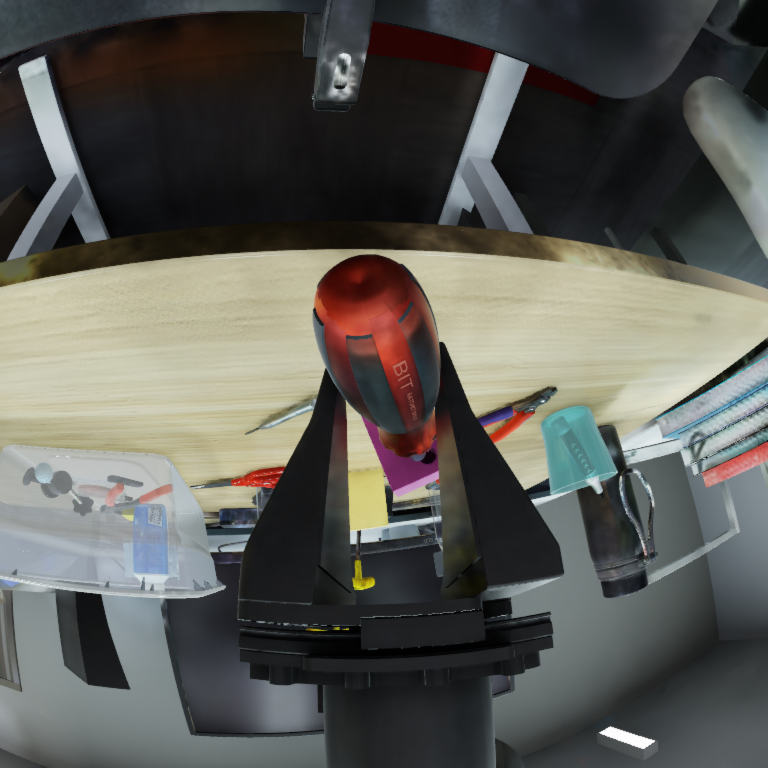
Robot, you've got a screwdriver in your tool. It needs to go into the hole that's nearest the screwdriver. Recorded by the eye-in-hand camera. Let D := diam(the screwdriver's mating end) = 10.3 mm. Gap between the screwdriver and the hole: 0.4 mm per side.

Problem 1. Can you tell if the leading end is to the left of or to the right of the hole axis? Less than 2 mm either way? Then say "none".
left

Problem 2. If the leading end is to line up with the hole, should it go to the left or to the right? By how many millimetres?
right, 5.2 mm

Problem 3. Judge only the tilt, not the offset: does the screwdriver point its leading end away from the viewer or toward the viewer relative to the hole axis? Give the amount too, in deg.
away, 2.6 degrees

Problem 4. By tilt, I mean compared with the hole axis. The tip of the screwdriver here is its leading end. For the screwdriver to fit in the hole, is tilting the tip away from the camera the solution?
No

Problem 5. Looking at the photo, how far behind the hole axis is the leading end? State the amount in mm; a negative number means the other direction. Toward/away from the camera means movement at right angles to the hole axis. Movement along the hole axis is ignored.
-0.3

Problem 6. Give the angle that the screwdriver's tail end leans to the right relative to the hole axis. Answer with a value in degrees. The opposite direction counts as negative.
1.3
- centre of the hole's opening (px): (427, 455)
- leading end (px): (417, 452)
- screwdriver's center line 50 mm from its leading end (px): (409, 428)
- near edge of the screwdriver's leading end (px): (420, 460)
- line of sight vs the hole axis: 15.2 degrees
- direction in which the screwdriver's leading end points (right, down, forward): [0.15, 0.39, 0.91]
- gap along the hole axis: 14.6 mm
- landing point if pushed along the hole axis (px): (419, 458)
